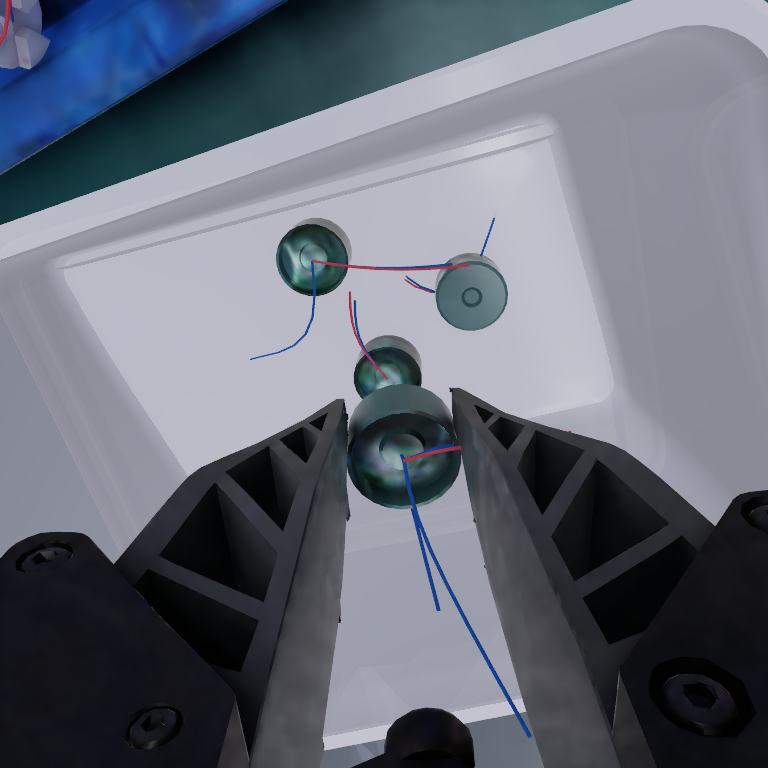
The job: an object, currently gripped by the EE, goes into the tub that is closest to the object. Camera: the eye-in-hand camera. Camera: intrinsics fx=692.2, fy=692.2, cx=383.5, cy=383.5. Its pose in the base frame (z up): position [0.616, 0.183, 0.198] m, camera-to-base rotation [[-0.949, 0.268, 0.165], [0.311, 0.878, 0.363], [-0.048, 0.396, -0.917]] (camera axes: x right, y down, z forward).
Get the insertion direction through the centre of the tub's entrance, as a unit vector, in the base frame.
[0.00, 0.00, -1.00]
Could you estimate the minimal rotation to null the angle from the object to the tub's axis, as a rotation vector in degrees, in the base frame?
[2, 3, 0]
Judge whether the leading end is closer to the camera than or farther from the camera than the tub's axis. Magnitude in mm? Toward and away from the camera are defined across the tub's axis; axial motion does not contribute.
Closer, 12.5 mm
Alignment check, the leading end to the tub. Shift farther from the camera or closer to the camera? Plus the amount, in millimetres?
Farther, 12.5 mm
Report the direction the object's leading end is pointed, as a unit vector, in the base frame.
[0.06, -0.03, -1.00]
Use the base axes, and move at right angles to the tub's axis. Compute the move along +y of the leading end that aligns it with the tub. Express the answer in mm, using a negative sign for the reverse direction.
+5.0
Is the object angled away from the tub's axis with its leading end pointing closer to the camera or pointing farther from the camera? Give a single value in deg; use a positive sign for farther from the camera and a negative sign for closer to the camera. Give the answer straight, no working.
0.0
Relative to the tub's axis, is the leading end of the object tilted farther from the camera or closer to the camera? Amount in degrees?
0.0°
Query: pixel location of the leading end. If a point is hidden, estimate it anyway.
(401, 430)
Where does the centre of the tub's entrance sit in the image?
(321, 473)
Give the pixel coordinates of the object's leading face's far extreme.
(392, 475)
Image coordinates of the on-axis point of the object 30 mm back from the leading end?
(409, 527)
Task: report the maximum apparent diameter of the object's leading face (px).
106 px
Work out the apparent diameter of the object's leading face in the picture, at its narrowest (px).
94 px
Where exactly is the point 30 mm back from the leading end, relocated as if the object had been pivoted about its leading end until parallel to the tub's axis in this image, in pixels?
(395, 525)
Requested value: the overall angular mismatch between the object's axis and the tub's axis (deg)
3.9°
